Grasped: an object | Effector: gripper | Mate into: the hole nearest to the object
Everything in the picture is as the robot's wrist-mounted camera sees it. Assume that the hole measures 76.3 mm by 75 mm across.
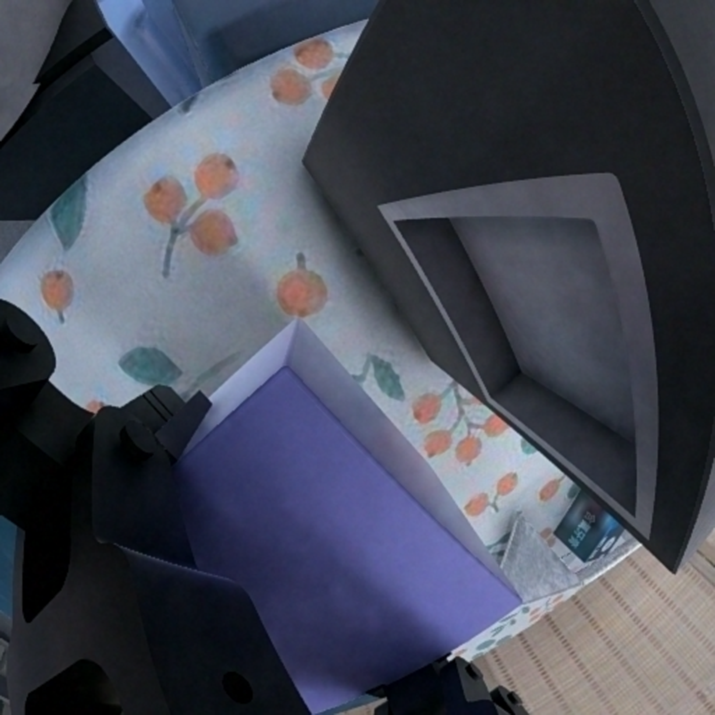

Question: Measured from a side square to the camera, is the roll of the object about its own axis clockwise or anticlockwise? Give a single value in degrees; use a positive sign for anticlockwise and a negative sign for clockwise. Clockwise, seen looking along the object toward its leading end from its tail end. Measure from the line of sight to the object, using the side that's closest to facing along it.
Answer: -27
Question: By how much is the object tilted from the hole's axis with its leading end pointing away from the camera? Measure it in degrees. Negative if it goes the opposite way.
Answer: -2
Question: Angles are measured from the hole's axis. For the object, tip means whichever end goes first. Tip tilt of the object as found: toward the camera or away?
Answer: As found, the tip is tilted 2° toward the camera.
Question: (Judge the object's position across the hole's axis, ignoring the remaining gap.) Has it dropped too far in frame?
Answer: No
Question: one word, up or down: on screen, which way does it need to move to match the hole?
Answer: down
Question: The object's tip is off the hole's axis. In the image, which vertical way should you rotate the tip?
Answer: Down
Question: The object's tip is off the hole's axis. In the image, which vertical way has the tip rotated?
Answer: Up
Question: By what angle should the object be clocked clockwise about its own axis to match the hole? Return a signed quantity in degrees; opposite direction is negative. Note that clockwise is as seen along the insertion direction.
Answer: 10
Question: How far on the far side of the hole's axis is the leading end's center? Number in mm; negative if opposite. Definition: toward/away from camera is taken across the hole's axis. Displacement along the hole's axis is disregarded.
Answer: 1
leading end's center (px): [395, 439]
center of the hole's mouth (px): [517, 354]
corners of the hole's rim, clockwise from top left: [392, 220], [592, 214], [635, 518], [490, 397]
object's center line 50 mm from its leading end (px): [251, 548]
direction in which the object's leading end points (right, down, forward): [0.76, -0.65, -0.02]
